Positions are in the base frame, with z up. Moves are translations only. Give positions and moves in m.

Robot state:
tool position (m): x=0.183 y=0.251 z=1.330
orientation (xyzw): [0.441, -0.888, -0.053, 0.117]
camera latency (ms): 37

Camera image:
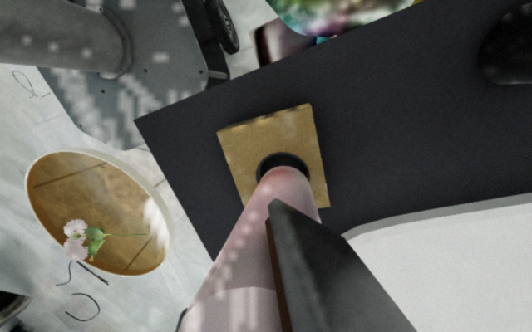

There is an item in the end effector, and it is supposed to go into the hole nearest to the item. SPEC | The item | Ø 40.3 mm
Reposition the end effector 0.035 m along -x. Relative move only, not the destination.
x=-0.035 y=0.000 z=0.000
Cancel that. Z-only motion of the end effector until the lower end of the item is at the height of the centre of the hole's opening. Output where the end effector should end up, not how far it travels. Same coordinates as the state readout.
x=0.183 y=0.251 z=1.321
